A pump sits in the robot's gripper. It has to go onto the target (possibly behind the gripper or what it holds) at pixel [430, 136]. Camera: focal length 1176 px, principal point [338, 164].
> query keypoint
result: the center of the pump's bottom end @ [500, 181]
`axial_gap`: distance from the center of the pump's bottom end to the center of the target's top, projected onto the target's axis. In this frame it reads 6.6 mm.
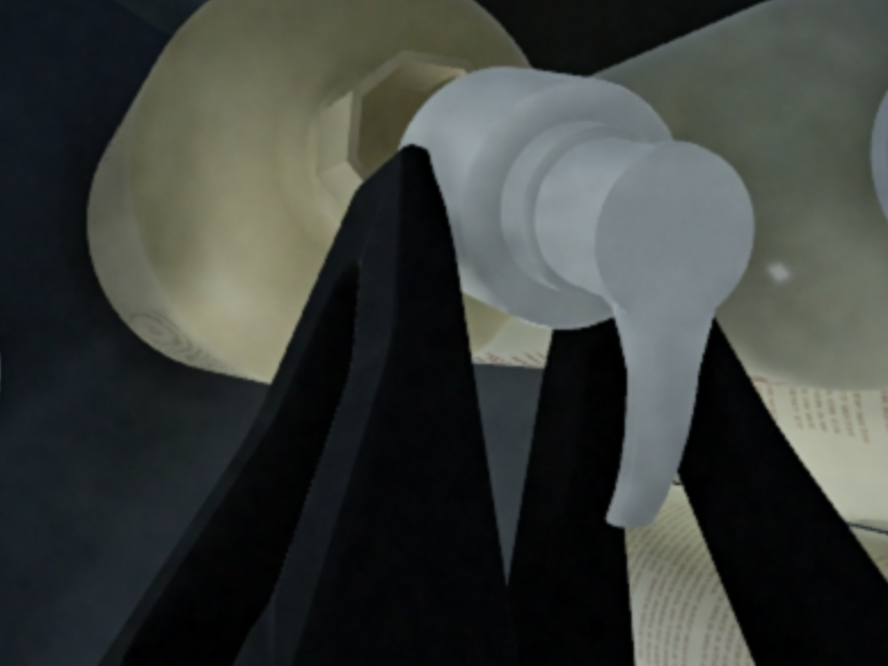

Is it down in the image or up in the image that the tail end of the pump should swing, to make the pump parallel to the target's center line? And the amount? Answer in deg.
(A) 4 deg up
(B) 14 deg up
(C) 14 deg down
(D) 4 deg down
B
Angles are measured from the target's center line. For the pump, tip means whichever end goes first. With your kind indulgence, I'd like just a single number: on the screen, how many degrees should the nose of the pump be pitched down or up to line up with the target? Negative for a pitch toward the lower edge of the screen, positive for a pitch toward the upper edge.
-14°
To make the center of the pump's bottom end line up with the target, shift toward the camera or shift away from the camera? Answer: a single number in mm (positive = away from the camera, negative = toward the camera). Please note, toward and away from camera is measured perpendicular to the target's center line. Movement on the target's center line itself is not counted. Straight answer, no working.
-4.3
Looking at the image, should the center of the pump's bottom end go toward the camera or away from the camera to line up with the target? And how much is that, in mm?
4.3 mm toward
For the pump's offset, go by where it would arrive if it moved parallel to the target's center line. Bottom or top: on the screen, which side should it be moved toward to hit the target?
top
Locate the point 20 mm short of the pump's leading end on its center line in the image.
[576, 205]
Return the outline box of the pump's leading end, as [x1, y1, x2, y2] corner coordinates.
[392, 67, 602, 293]
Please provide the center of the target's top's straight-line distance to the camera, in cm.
15.6 cm
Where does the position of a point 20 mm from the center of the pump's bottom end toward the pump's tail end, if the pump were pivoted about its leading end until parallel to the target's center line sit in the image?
[571, 160]
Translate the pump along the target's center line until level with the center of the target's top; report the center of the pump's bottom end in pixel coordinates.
[480, 187]
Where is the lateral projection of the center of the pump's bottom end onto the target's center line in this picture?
[447, 128]
